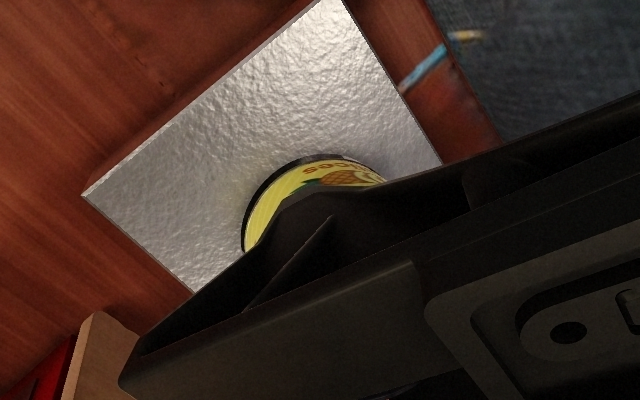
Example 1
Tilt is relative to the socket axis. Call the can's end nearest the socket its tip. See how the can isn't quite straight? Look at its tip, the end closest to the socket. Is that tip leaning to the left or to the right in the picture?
Right

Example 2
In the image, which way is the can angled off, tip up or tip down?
Tip up

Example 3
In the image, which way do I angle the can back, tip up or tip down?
Tip down

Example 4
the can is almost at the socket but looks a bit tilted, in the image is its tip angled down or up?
its tip is angled up.
